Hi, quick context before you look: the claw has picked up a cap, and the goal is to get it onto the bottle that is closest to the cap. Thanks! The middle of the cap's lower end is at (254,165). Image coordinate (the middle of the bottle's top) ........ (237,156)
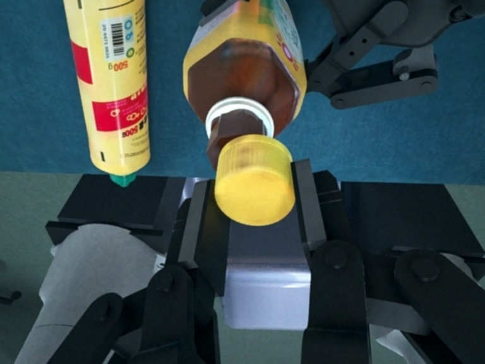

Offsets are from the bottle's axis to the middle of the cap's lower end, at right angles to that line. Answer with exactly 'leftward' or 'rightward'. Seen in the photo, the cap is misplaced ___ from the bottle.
rightward

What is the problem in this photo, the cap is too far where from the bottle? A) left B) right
B

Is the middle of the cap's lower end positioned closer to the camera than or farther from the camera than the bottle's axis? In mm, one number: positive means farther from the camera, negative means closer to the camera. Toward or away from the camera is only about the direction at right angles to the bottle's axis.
1.5

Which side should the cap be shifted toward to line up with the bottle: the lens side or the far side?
the lens side
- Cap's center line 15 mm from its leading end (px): (254,192)
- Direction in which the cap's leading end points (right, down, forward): [0.04, -0.68, 0.74]

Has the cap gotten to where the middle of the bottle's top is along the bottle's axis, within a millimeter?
No
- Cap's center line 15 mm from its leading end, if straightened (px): (254,192)
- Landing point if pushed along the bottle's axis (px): (254,160)
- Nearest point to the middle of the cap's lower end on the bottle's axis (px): (236,161)
